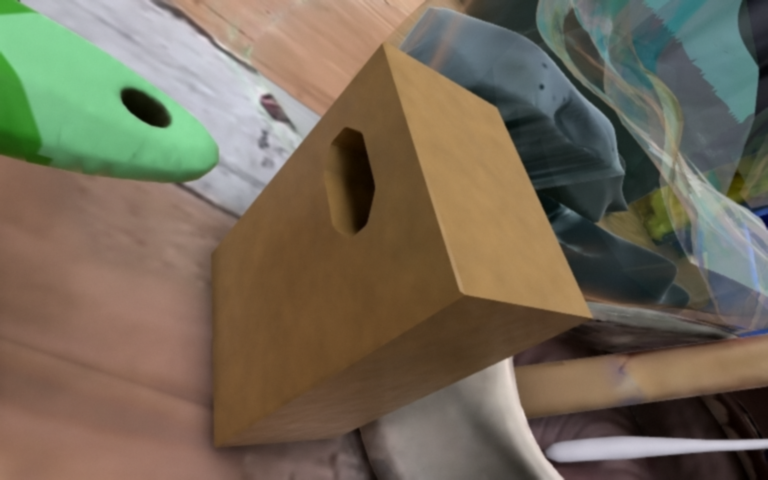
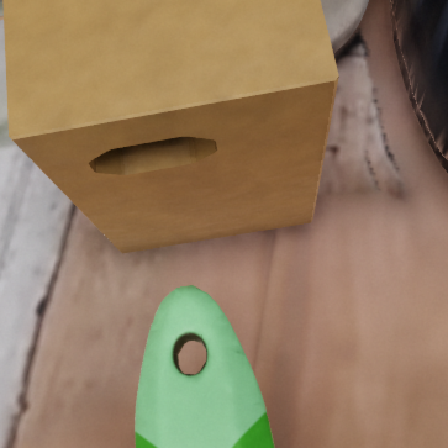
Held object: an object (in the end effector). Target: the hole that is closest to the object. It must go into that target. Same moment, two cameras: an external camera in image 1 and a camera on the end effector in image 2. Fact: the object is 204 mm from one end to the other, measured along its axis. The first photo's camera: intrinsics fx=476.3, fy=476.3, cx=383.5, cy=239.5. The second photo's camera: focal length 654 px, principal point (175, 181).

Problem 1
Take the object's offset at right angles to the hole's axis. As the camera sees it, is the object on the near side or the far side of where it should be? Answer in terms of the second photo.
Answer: the far side
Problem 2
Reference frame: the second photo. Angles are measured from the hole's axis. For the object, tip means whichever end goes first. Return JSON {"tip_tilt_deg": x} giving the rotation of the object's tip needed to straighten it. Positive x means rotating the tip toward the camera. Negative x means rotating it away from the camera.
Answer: {"tip_tilt_deg": 9}
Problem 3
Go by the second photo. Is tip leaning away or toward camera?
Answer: away
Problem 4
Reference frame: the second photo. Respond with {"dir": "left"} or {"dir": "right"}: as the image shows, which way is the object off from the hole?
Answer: {"dir": "right"}
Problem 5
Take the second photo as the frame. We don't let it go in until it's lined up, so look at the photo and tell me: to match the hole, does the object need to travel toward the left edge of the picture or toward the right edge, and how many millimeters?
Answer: Toward the left edge, 3 mm
